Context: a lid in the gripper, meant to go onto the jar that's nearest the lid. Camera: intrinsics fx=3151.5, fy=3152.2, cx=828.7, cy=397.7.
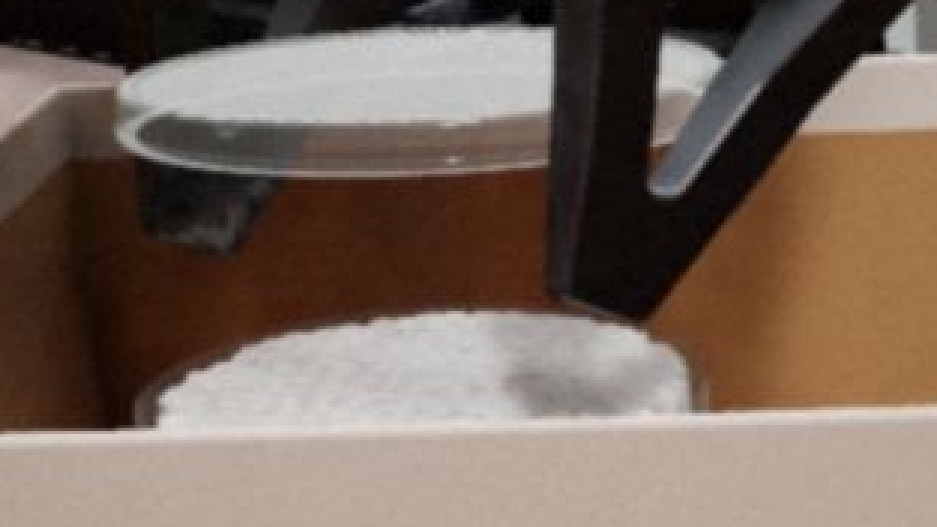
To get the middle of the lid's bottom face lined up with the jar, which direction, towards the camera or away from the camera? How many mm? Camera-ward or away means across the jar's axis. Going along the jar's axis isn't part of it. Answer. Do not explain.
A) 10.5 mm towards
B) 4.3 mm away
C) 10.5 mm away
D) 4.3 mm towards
A
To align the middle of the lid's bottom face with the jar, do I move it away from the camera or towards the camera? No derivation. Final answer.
towards
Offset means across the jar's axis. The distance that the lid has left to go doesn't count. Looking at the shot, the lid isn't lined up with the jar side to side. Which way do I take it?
Left
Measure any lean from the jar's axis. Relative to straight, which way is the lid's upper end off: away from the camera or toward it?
Its upper end is off away from the camera.
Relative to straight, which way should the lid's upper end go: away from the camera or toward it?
Its upper end should go toward the camera.
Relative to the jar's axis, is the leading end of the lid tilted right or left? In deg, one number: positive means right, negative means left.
-1
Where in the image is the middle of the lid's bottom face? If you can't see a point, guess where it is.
(425, 118)
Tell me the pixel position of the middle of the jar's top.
(423, 385)
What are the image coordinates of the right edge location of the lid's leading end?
(728, 103)
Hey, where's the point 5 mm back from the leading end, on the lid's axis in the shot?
(423, 80)
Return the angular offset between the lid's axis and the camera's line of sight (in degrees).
80°
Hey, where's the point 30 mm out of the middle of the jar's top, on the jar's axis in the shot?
(404, 164)
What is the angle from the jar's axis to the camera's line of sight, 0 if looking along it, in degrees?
73°
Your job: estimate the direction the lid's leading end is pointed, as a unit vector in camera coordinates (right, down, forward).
[0.02, 0.97, 0.26]
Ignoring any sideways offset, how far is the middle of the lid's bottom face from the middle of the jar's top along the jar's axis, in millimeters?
33.6 mm
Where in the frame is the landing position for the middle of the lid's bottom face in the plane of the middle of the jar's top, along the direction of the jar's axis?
(445, 360)
